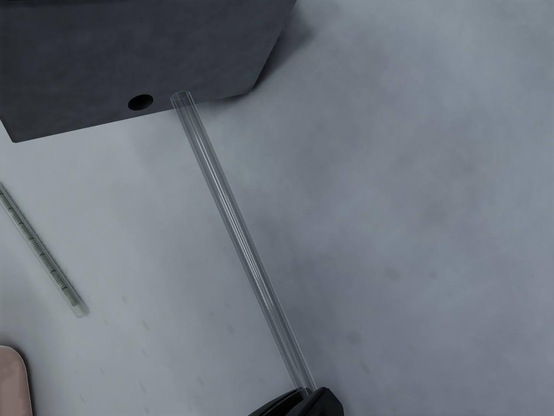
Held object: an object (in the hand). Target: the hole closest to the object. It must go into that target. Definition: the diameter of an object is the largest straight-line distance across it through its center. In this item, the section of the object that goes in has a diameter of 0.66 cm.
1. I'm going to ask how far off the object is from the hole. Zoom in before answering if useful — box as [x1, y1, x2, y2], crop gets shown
[90, 40, 270, 220]
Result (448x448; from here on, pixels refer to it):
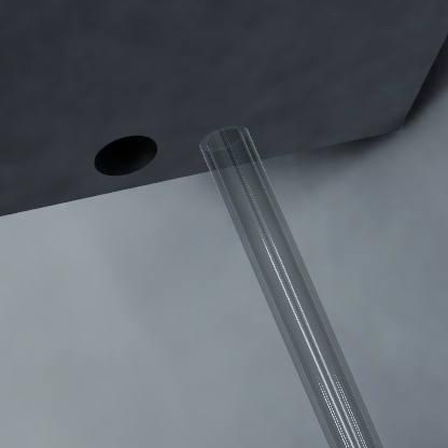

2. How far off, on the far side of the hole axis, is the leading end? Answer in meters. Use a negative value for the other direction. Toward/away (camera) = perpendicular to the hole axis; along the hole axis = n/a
0.0005

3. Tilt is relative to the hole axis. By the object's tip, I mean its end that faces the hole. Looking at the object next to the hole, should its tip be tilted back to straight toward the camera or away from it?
Its tip should be tilted back away from the camera.

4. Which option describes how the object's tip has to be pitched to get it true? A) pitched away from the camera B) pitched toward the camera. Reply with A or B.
A

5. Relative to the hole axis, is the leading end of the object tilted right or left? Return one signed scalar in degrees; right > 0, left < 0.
3

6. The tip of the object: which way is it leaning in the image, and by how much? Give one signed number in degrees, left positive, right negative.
-3°

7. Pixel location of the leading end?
[223, 138]

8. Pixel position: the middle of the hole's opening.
[126, 156]

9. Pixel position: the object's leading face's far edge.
[227, 148]

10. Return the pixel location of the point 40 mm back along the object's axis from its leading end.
[344, 419]

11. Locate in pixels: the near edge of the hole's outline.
[116, 139]

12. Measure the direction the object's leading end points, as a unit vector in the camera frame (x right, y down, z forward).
[-0.40, -0.92, 0.02]

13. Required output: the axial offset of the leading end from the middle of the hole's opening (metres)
0.0027 m

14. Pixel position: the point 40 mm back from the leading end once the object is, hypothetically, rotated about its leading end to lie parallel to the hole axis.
[360, 405]

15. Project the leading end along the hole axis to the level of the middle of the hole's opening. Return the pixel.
[215, 121]
